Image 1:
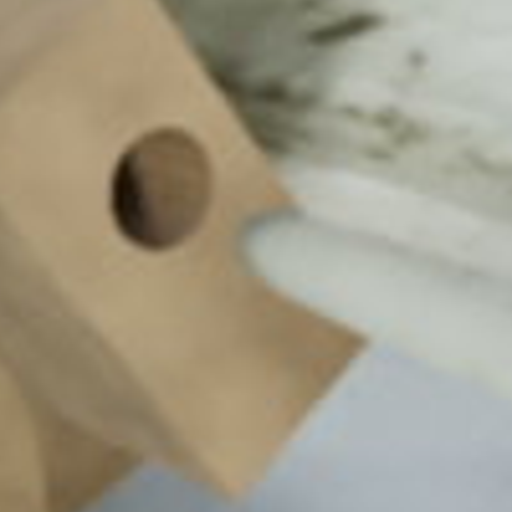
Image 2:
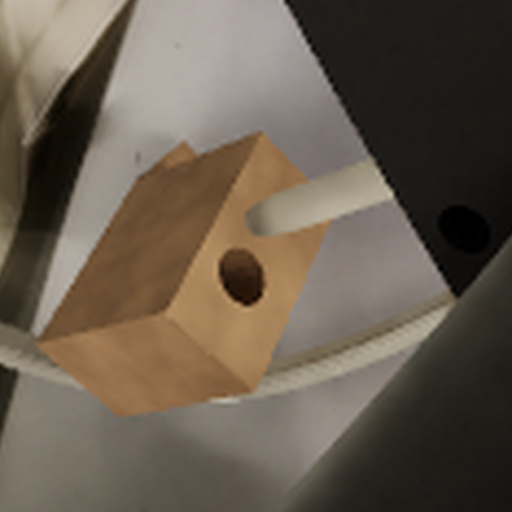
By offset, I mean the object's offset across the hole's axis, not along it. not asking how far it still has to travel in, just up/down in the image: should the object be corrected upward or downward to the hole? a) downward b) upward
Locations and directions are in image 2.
a
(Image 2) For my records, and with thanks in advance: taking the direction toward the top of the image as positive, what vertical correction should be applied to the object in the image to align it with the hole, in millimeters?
-8.3 mm
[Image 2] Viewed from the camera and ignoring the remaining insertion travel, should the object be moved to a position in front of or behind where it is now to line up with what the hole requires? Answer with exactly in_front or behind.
in_front
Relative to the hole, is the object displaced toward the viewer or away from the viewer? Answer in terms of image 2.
Away from the viewer
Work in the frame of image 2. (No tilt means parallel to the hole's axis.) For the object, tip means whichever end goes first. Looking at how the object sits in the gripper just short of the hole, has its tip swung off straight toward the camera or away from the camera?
Its tip has swung 5° toward the camera.
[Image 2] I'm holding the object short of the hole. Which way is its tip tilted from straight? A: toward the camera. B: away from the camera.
A
